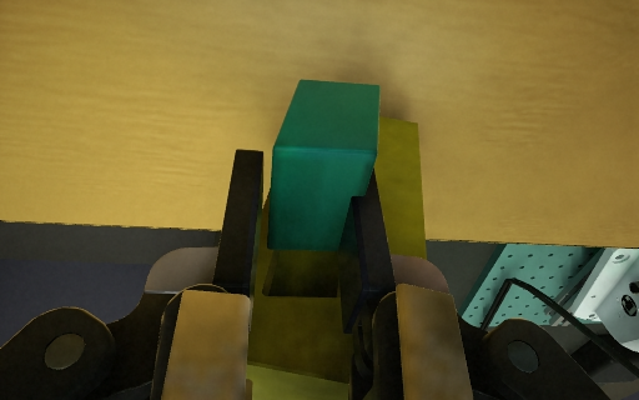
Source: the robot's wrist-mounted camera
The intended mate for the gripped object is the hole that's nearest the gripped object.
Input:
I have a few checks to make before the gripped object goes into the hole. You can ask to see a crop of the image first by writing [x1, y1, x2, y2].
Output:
[200, 0, 540, 340]
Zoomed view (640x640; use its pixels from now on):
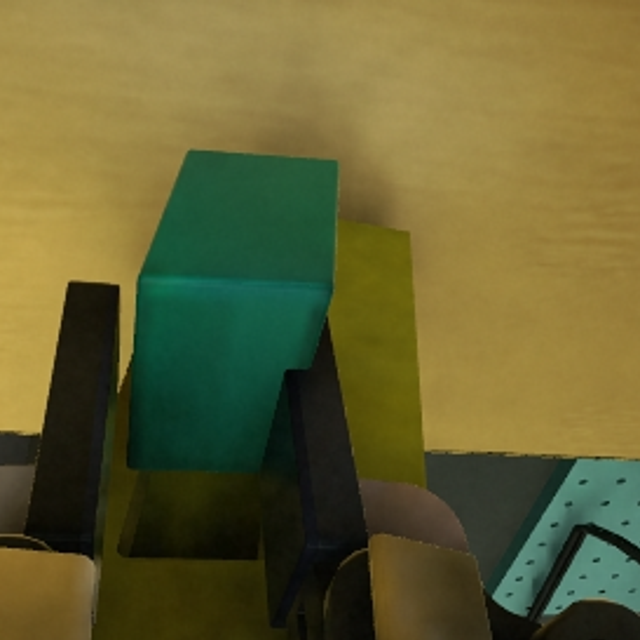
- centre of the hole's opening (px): (207, 474)
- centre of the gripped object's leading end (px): (218, 398)
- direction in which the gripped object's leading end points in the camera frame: [-0.10, 0.72, 0.69]
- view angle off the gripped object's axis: 45°
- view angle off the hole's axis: 36°
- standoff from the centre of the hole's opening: 16.6 mm
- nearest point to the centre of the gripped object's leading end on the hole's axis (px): (218, 411)
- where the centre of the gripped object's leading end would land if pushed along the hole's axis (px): (208, 461)

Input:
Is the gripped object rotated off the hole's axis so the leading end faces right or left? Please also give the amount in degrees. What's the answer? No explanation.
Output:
right, 1°

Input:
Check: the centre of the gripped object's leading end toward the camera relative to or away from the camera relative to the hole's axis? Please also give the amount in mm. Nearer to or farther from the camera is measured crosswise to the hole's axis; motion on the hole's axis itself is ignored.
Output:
away, 2.6 mm

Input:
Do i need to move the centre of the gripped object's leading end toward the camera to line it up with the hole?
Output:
yes
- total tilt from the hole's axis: 3°
